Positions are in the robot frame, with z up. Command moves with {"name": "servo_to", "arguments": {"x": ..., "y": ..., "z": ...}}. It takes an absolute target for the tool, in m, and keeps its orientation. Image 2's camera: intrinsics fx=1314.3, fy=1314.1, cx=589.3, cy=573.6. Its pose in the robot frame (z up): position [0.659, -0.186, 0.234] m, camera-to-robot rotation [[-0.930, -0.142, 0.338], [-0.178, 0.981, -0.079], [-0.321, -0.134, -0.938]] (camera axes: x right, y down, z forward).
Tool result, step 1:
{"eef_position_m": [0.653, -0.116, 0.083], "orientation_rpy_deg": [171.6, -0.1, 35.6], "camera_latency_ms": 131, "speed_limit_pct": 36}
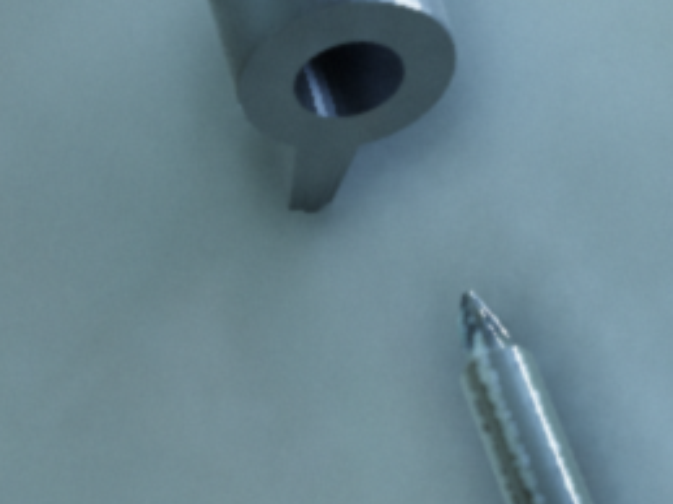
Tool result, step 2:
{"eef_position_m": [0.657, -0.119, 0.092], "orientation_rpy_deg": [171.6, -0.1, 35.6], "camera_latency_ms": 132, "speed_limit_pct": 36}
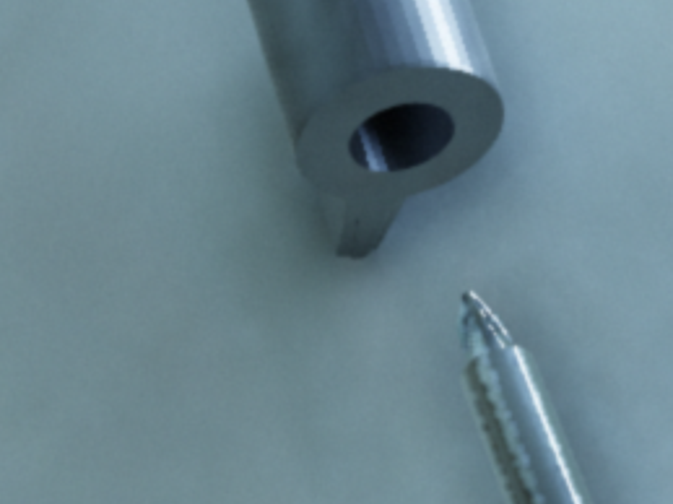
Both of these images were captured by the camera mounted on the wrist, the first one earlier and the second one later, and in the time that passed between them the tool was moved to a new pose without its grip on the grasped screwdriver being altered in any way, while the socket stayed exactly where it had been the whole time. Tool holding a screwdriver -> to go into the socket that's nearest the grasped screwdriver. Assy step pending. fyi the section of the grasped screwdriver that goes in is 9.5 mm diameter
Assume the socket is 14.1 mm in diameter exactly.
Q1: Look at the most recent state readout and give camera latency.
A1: 132 ms
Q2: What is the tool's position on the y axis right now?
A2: -0.119
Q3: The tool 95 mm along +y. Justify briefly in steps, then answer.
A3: Now at [0.657, -0.119, 0.092]
Move by [0.000, 0.095, 0.000]
x: 0.657 + 0.000 = 0.657
y: -0.119 + 0.095 = -0.024
z: 0.092 + 0.000 = 0.092
Answer: {"name": "servo_to", "arguments": {"x": 0.657, "y": -0.024, "z": 0.092}}
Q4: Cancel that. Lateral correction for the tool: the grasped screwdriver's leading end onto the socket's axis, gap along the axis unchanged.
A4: {"name": "servo_to", "arguments": {"x": 0.659, "y": -0.118, "z": 0.092}}
